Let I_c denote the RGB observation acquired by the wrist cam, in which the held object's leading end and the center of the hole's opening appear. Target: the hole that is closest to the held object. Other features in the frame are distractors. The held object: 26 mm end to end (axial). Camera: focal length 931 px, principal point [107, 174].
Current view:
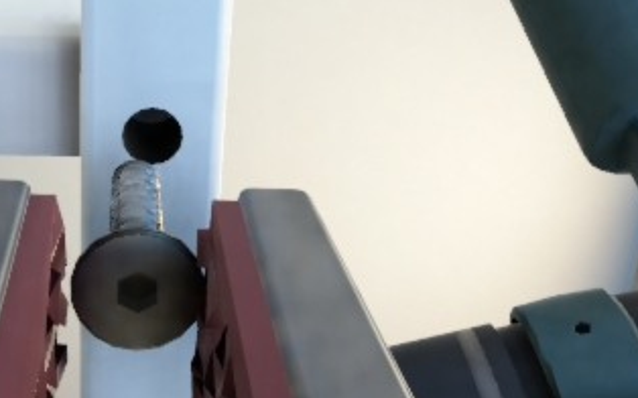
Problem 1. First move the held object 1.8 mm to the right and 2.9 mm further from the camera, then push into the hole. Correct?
No. That move goes the wrong way. Tilt the held object's tail end 4° further from the camera, pivoting on its leading end. Move the held object 1.8 mm to the right and 2.9 mm nearer to the camera. Then guide it straight in.

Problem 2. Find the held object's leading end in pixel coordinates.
[135, 179]

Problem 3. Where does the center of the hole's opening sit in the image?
[152, 136]

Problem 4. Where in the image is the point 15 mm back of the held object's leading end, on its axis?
[136, 237]

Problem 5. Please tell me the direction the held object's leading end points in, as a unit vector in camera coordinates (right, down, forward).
[0.02, -0.33, 0.94]

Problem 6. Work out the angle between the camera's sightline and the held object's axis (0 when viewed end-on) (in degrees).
19

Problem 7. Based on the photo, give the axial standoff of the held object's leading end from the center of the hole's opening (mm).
4.8

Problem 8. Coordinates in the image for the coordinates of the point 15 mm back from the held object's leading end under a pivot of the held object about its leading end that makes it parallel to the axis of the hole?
[134, 248]

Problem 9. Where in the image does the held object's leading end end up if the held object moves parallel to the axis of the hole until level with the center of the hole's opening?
[135, 161]
